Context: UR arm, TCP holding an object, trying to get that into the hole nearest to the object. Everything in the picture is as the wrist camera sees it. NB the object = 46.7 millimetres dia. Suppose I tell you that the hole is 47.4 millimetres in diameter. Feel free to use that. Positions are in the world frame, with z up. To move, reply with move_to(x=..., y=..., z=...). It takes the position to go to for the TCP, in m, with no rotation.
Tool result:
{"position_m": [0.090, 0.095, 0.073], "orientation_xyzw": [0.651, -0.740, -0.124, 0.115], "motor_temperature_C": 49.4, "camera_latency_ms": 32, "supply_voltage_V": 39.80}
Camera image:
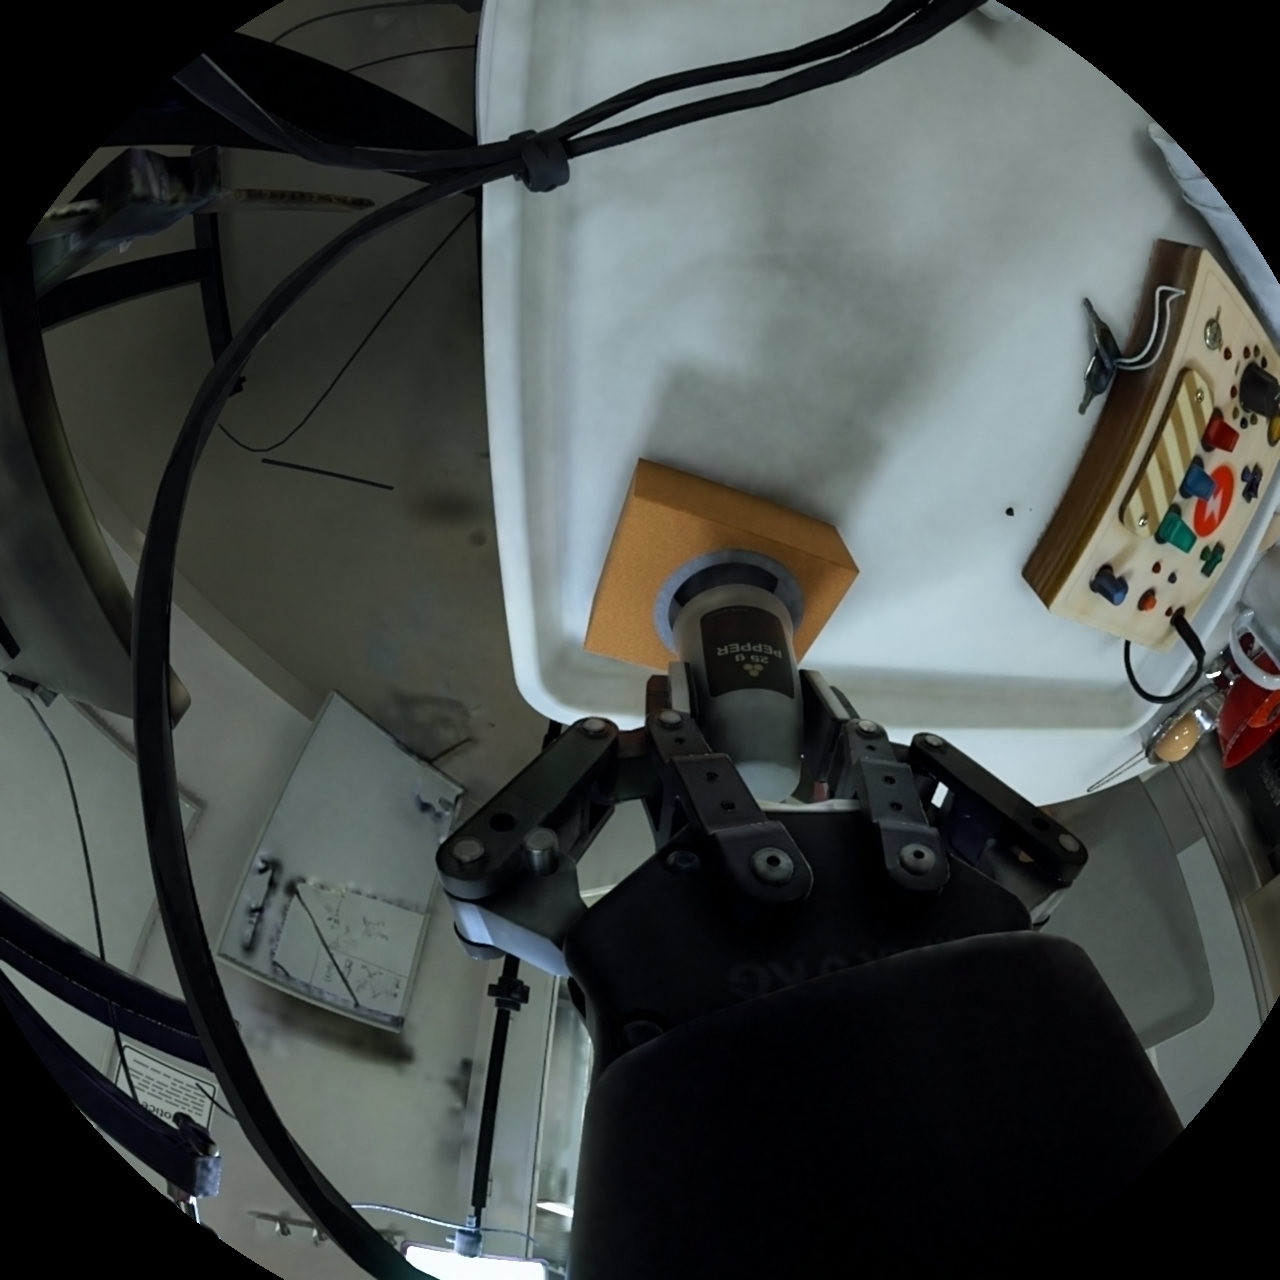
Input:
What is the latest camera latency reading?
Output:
32 ms

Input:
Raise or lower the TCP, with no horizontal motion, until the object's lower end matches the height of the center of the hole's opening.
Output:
move_to(x=0.090, y=0.095, z=0.071)
